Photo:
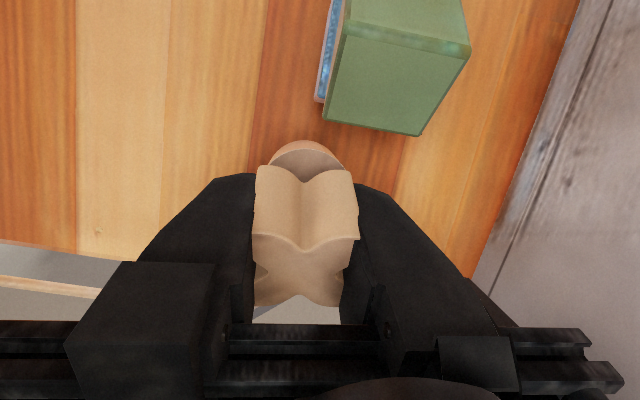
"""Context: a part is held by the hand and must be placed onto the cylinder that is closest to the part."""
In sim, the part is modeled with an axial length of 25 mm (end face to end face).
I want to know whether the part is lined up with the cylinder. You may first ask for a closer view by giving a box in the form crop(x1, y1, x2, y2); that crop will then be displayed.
crop(180, 80, 430, 330)
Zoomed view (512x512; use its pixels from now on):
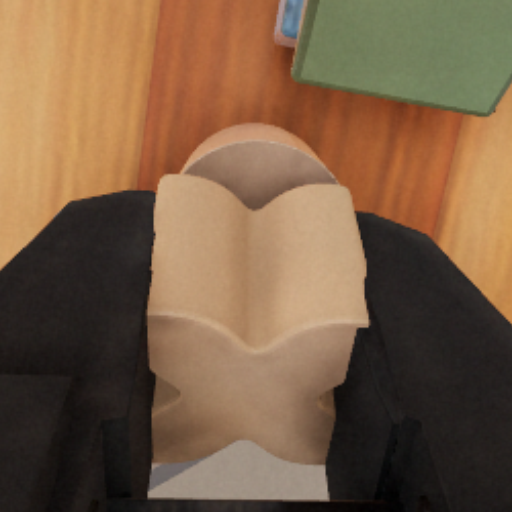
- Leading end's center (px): (249, 253)
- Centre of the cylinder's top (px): (257, 239)
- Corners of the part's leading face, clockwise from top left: (157, 170), (353, 183), (325, 322), (160, 315)
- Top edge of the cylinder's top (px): (255, 139)
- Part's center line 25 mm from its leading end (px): (250, 399)
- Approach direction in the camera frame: [-0.06, -0.26, 0.96]
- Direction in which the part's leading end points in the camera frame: [-0.05, -0.61, 0.79]

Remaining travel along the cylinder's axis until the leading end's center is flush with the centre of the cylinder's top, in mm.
Can't tell exactly when looking along the axis: roughly 2 to 13 mm. A side view would settle it.
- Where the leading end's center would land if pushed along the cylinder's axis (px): (249, 243)

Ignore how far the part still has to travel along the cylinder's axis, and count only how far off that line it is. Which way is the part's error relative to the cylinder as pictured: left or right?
Left

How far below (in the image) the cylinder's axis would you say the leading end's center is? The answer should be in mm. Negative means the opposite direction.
0.5

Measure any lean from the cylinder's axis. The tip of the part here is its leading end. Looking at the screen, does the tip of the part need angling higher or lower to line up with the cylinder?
Lower
